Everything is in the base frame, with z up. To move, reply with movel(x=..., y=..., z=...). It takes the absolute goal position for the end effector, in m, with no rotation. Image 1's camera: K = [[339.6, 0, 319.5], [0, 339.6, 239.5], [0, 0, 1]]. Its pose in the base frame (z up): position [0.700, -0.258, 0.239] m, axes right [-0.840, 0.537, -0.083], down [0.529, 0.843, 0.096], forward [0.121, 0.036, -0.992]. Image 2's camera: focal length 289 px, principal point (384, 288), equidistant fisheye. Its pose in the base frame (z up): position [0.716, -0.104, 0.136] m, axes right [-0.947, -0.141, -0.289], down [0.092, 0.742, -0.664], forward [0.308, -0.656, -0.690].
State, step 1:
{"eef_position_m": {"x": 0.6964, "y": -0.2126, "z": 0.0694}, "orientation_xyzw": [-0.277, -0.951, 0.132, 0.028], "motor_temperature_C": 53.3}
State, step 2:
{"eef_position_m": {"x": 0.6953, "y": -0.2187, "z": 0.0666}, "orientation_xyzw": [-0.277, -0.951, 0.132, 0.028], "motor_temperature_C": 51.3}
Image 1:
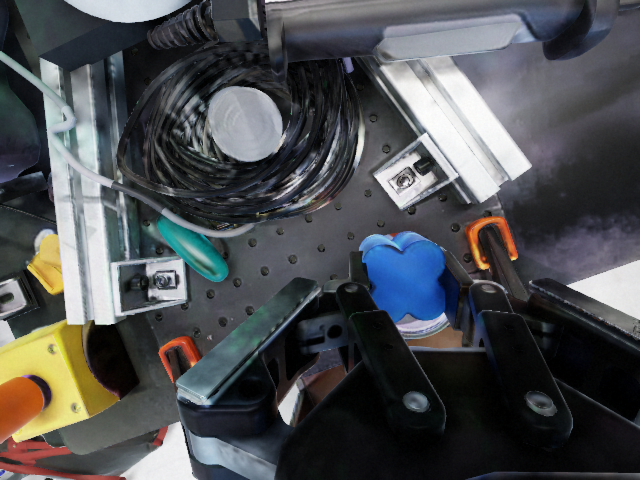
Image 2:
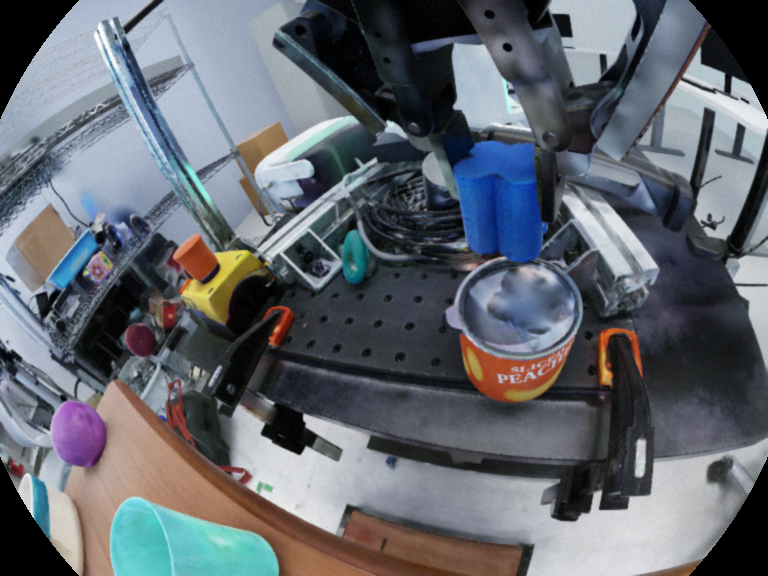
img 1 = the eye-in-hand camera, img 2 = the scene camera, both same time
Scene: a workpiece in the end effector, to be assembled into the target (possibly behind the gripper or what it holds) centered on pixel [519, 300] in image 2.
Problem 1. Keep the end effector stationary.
movel(x=0.6953, y=-0.2187, z=0.0666)

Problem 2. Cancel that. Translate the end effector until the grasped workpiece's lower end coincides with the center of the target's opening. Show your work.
Now at {"x": 0.6953, "y": -0.2187, "z": 0.0666}
Move by {"x": -0.0019, "y": 0.0238, "z": -0.0226}
x: 0.6953 - 0.0019 = 0.6934
y: -0.2187 + 0.0238 = -0.1949
z: 0.0666 - 0.0226 = 0.0440
Final answer: movel(x=0.6934, y=-0.1949, z=0.0440)
